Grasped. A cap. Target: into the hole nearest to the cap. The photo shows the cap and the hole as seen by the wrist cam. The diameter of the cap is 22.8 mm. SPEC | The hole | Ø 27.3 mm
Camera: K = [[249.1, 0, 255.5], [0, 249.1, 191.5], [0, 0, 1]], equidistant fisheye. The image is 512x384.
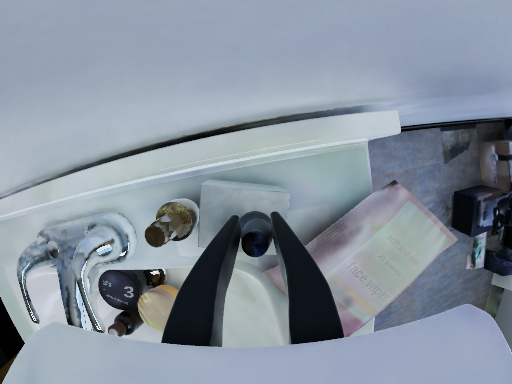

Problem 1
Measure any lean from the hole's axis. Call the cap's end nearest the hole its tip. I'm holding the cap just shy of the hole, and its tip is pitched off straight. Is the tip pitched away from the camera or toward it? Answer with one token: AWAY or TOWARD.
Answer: AWAY

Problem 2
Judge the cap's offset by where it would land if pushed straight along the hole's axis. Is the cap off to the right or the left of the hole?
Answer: It's off to the right.

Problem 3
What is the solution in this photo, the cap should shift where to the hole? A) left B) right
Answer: A

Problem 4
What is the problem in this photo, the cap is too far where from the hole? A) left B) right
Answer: B

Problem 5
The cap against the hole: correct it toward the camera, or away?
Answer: toward the camera

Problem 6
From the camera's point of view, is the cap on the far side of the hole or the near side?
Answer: The far side

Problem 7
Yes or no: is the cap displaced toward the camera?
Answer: No

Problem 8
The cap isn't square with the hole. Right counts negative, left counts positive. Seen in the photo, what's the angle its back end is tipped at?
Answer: 2°

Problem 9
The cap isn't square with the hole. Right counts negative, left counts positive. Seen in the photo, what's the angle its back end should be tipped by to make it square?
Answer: -2°
